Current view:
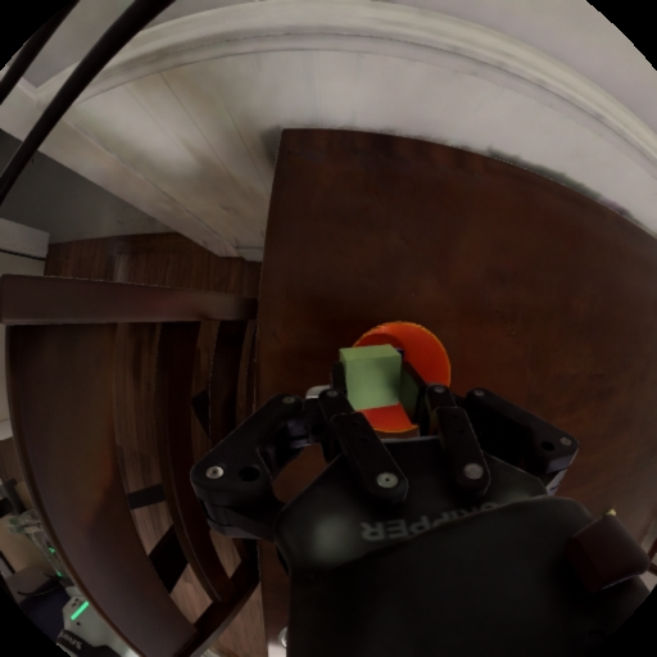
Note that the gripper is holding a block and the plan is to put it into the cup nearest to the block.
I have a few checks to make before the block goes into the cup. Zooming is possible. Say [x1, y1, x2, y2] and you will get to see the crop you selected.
[220, 200, 500, 480]
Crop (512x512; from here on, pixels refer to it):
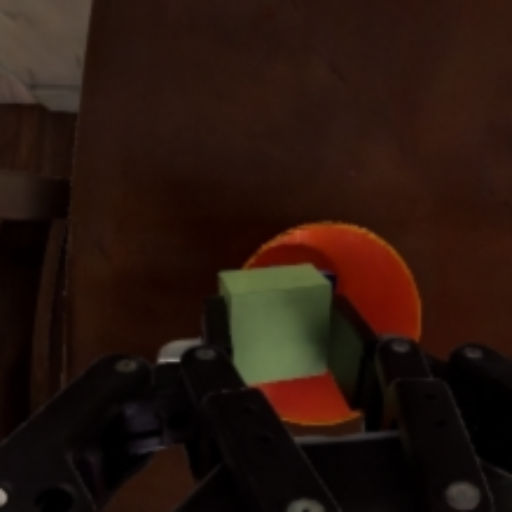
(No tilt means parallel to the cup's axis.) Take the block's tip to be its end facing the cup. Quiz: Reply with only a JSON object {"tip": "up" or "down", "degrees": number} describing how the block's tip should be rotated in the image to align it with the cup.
{"tip": "down", "degrees": 14}
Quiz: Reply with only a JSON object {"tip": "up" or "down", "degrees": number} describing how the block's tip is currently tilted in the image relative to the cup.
{"tip": "up", "degrees": 14}
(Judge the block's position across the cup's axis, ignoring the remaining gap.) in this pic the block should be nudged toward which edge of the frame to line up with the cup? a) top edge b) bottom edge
b
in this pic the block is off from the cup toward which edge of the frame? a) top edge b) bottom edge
a
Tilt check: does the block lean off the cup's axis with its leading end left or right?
Left
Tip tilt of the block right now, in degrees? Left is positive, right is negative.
+9°
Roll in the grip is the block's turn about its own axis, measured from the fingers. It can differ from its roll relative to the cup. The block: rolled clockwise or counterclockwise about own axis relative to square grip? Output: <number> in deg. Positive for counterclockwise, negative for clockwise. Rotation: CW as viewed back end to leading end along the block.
4
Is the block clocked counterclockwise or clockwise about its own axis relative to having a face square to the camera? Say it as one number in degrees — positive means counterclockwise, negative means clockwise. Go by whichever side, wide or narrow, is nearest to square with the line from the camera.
-31
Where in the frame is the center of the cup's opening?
(325, 327)
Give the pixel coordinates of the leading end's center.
(265, 311)
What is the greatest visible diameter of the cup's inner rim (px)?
199 px
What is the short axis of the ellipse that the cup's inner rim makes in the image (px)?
186 px
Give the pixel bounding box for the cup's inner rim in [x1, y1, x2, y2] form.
[226, 226, 417, 421]
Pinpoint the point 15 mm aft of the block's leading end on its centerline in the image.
(277, 330)
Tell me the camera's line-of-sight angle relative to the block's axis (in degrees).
29°
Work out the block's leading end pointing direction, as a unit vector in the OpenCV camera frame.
[-0.15, -0.26, 0.95]
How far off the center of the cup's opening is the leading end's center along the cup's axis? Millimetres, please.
Unclear from this far: roughly 10 to 30 mm. A closer look would help.
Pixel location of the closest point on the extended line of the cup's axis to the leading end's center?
(334, 333)
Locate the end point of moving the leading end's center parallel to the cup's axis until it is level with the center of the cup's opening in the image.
(261, 306)
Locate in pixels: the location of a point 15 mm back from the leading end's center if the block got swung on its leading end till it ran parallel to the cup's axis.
(270, 319)
